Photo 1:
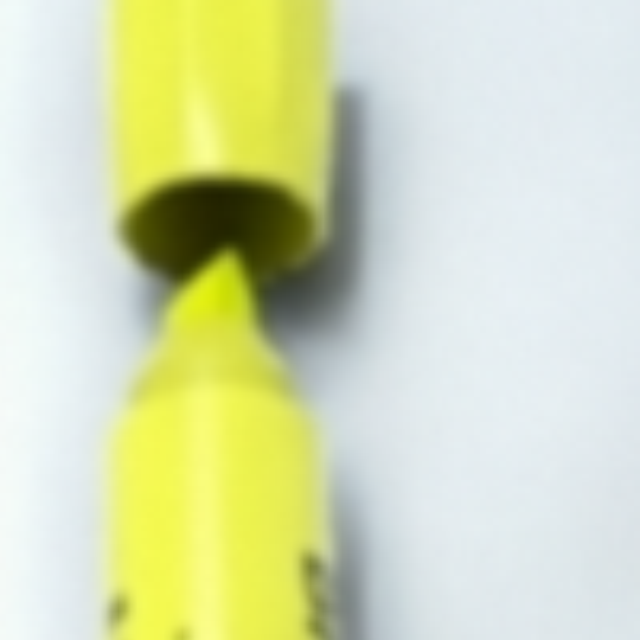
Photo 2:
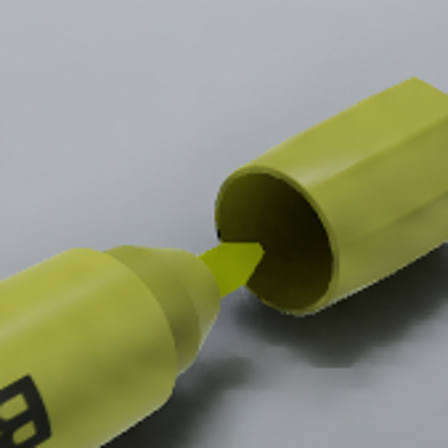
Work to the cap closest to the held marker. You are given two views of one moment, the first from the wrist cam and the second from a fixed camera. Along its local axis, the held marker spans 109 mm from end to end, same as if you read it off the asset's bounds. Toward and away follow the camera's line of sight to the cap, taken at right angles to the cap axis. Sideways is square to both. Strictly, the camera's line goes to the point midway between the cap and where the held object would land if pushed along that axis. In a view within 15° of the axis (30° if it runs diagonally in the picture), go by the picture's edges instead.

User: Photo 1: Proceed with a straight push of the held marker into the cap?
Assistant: Yes. It's lined up and straight, so slide it straight in.
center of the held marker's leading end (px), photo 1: [213, 262]
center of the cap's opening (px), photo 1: [219, 231]
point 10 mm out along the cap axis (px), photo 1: [221, 341]
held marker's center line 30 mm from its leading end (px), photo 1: [225, 613]
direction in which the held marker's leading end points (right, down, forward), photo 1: [-0.05, -0.78, 0.62]
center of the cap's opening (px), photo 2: [274, 241]
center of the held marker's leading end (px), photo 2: [250, 253]
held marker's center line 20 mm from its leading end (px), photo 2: [69, 353]
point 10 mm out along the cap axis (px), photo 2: [192, 287]
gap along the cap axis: 3 mm
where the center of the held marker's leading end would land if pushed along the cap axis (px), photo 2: [270, 242]
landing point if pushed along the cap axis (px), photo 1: [213, 233]
